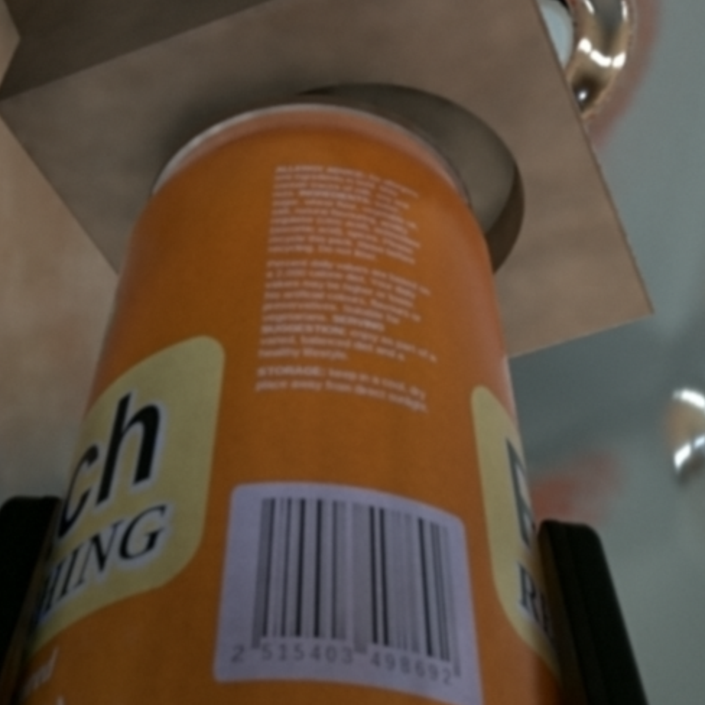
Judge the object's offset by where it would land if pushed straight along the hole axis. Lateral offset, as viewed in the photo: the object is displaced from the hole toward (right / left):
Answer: Left
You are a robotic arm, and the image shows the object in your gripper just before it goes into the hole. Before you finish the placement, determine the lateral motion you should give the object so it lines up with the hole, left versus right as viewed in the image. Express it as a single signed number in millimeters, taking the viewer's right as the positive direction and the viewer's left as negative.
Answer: +8.6 mm
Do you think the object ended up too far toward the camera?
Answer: Yes
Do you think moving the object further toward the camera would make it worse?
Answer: Yes
